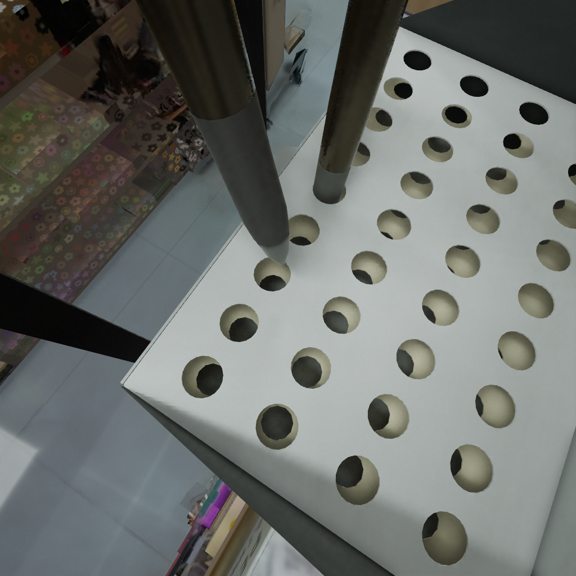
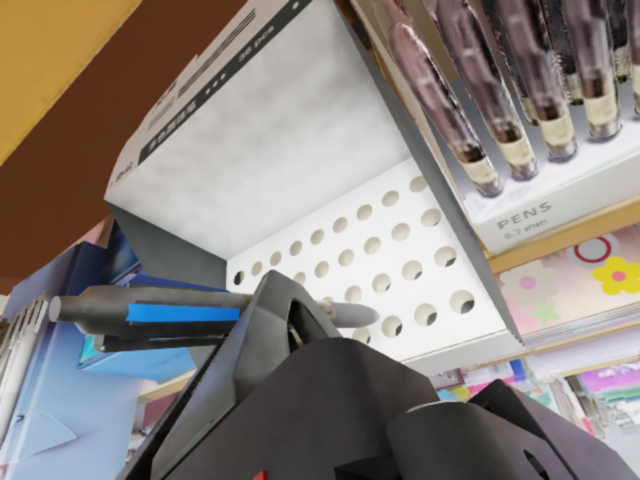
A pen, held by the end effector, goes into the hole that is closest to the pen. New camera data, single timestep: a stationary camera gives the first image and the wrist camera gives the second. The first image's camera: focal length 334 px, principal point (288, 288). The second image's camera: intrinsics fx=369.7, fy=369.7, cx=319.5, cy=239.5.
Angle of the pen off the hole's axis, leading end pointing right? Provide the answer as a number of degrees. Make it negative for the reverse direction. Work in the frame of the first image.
12

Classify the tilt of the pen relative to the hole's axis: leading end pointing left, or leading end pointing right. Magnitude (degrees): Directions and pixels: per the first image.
12 degrees right

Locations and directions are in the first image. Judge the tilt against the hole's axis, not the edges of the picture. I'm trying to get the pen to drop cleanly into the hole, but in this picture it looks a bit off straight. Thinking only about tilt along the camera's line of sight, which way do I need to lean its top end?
Toward the camera
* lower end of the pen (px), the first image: (281, 261)
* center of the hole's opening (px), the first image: (272, 273)
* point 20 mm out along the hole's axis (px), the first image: (271, 246)
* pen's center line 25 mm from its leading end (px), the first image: (260, 203)
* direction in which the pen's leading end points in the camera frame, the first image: [0.17, 0.44, 0.88]
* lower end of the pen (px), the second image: (378, 316)
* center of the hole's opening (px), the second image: (391, 326)
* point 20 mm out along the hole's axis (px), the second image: (373, 316)
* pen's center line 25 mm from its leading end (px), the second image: (354, 315)
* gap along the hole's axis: 11.7 mm
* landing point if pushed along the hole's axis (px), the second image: (388, 322)
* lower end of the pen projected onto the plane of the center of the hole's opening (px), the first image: (281, 275)

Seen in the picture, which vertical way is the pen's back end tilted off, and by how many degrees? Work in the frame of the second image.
Down, 11°

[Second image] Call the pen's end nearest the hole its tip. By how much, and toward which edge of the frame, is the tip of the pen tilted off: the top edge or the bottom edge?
11° toward the top edge
